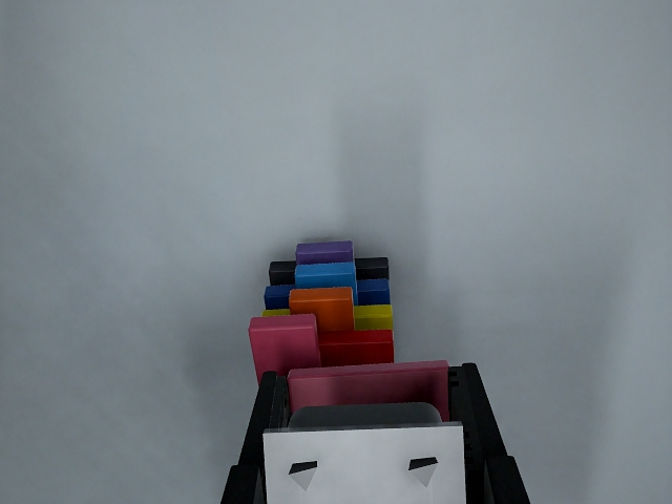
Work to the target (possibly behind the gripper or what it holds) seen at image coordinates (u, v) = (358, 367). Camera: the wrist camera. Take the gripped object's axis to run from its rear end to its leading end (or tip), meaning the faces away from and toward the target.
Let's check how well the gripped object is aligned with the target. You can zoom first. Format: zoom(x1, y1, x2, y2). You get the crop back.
zoom(220, 190, 510, 480)
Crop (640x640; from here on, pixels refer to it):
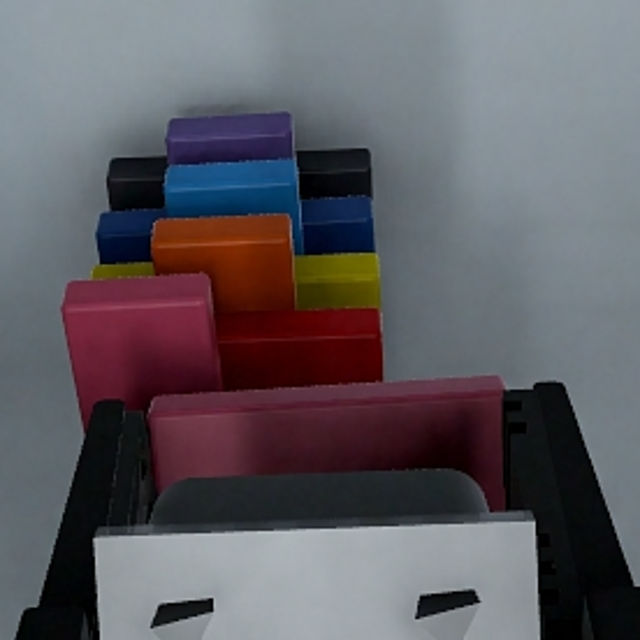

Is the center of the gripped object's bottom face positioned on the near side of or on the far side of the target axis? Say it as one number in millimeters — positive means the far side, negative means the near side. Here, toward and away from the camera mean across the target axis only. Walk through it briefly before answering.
Leading end at [331, 458], target at [303, 391]
Gap along the axis ≈ 26.8 mm
Pushed straight on, it lands at [329, 325]
Its miss has a component of 66.2 px to the near side
Scale that way ≈ 5.67 px/mm
Offset = 66.2 / 5.67 = 11.7 mm
Answer: -11.7

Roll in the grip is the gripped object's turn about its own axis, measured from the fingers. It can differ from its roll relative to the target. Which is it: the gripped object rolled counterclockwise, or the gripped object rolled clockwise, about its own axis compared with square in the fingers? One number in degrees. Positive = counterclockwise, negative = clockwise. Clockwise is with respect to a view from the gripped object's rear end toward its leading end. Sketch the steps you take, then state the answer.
Across its leading end, its midline runs from [158, 469] to [507, 448]
Square in the fingers, that would run from [158, 465] to [507, 451]
So it's rolled about 1° counterclockwise
Answer: 1

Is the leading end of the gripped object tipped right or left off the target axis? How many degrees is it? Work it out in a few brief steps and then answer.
Leading end at [331, 458]
10 mm back along its center line: [332, 491]
If it were straight, that would be at [332, 516]
The difference has a component of 0.5 px left
At about 8.52 px/mm, that's 0.5 / 8.52 = 0.1 mm
Its rear end leans asin(0.1 / 10) = 1° that way, so its leading end points right
Answer: 1° right

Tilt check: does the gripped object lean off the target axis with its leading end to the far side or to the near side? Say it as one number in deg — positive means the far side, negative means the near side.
19

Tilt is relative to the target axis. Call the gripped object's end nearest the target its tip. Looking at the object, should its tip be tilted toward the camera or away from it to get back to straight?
toward

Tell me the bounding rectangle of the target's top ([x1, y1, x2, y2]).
[216, 332, 387, 448]

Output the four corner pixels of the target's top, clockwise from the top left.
[216, 338], [384, 332], [387, 443], [227, 448]

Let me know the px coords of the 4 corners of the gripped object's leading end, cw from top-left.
[151, 394], [503, 371], [511, 522], [165, 542]

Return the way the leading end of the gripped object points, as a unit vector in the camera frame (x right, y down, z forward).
[0.04, -0.19, 0.98]

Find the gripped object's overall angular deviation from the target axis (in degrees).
19
